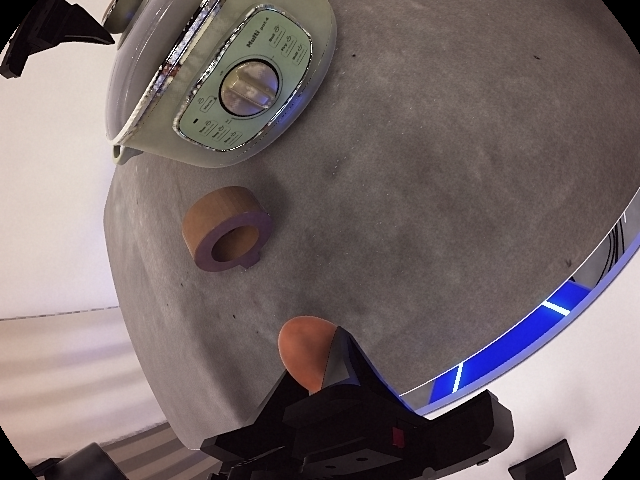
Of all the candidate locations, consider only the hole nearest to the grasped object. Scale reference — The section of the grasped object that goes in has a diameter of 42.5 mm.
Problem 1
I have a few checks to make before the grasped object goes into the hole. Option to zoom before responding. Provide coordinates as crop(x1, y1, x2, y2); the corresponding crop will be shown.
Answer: crop(140, 60, 460, 380)
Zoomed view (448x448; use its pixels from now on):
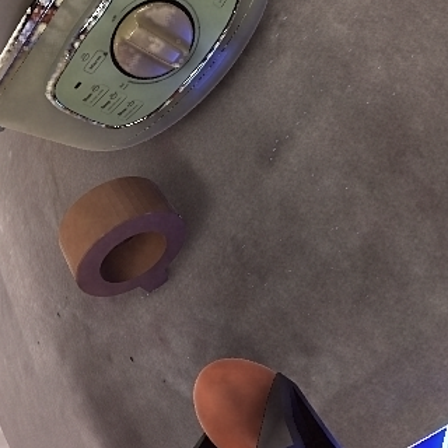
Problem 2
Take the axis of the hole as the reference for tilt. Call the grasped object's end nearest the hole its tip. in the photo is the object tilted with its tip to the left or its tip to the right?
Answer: left
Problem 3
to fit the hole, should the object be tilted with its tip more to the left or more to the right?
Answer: right
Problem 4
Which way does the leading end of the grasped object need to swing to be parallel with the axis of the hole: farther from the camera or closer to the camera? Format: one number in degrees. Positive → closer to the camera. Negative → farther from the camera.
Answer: 1
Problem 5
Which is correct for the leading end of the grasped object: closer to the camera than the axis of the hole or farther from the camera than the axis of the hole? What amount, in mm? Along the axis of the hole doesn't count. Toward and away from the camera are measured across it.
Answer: closer, 19.8 mm
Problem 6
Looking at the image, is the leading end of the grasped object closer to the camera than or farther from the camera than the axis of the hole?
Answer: closer
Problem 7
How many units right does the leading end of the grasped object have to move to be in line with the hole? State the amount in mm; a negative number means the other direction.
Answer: 0.3
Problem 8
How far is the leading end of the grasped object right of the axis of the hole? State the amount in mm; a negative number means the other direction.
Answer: -0.3
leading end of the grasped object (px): [204, 368]
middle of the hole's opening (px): [134, 258]
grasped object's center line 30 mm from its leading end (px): [252, 414]
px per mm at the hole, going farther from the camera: 0.9
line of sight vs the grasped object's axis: 80°
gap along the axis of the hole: 79.2 mm
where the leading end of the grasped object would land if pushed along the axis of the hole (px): [124, 242]
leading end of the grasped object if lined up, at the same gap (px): [208, 373]
